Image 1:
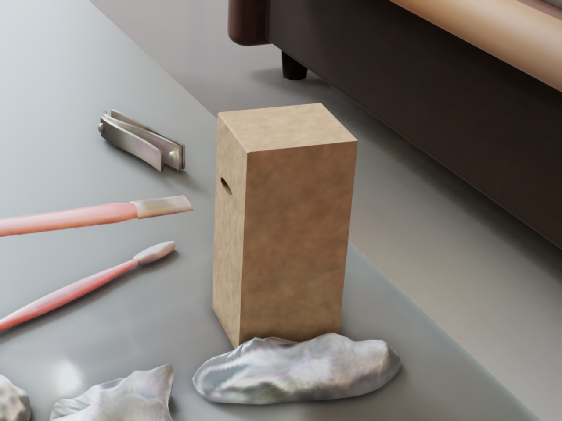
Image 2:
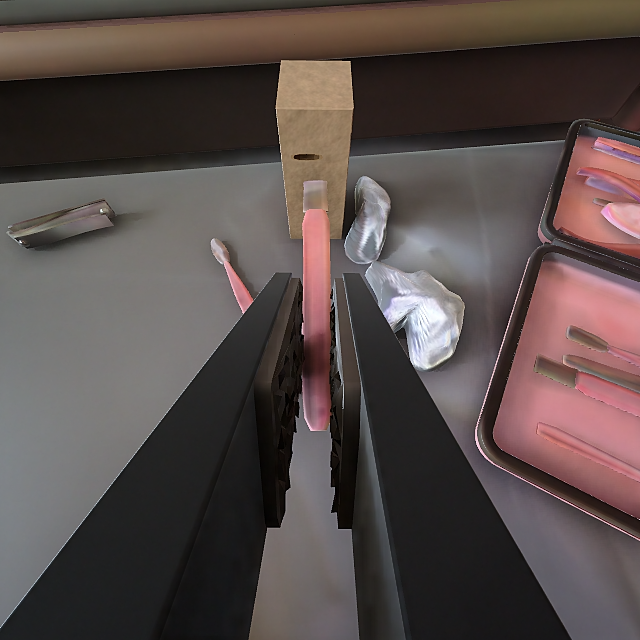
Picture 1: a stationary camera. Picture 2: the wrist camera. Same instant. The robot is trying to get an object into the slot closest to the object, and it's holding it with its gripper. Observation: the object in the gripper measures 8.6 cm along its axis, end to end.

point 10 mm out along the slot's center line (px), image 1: (190, 191)
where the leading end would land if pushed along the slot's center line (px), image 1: (229, 198)
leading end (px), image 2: (315, 182)
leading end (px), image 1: (188, 203)
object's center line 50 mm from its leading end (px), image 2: (316, 300)
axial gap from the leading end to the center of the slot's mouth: 11 mm
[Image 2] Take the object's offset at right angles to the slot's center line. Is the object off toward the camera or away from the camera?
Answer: away from the camera
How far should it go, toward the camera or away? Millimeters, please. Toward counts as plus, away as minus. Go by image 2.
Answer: +2 mm
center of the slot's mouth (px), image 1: (226, 186)
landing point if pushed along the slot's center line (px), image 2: (315, 161)
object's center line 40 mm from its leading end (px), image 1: (34, 223)
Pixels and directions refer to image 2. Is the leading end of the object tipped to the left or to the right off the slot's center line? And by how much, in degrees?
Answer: left, 1°
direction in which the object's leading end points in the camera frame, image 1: [0.93, -0.13, 0.34]
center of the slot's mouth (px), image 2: (306, 157)
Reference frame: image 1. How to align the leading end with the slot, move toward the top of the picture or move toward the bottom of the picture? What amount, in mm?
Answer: up, 3 mm
